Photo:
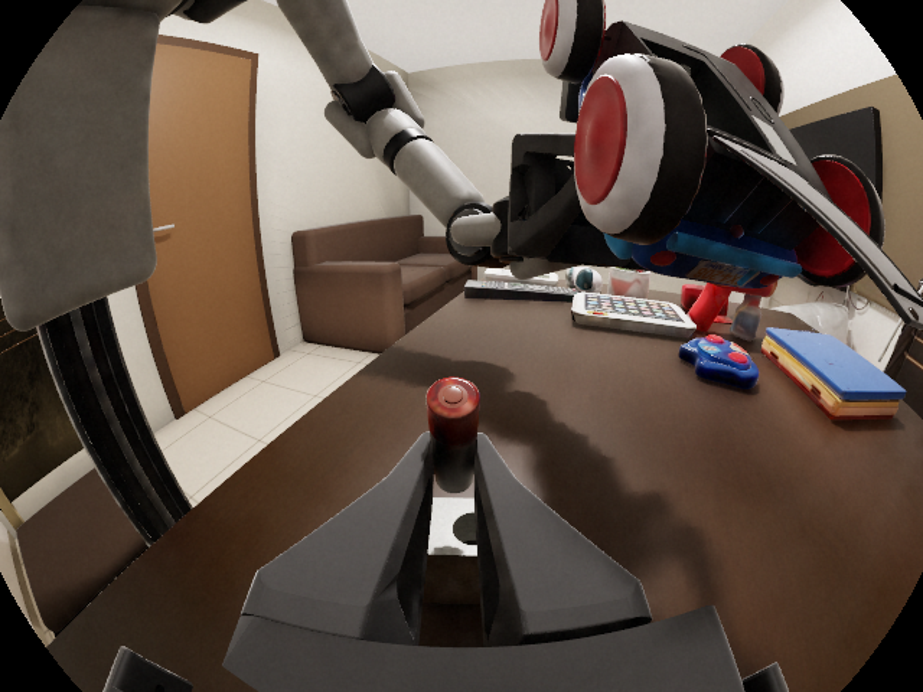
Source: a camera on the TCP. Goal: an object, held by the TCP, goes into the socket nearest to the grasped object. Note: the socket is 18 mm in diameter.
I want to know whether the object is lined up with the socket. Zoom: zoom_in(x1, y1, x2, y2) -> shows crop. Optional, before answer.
zoom_in(240, 340, 550, 650)
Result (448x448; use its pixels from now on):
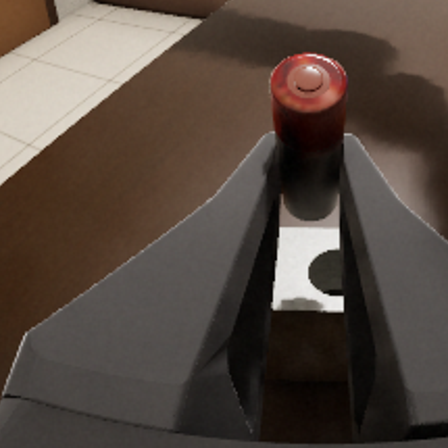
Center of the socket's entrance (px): [339, 271]
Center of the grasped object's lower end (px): [310, 197]
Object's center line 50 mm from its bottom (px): [308, 77]
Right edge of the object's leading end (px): [338, 197]
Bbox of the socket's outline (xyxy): [307, 248, 371, 296]
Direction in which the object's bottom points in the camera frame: [-0.01, 0.72, 0.69]
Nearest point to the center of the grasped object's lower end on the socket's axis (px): [341, 205]
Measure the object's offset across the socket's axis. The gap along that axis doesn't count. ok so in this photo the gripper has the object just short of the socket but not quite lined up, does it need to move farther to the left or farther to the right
farther to the right
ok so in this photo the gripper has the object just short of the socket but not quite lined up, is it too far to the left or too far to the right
too far to the left
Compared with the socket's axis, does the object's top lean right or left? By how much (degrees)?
Right, 1 deg
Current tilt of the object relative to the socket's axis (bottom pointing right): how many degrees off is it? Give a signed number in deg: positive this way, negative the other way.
-1
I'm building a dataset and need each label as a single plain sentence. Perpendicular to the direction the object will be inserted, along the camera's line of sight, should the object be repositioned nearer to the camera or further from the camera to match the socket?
It should be repositioned nearer to the camera.
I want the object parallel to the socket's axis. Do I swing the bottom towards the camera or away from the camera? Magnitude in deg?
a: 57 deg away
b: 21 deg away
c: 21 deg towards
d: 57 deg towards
c
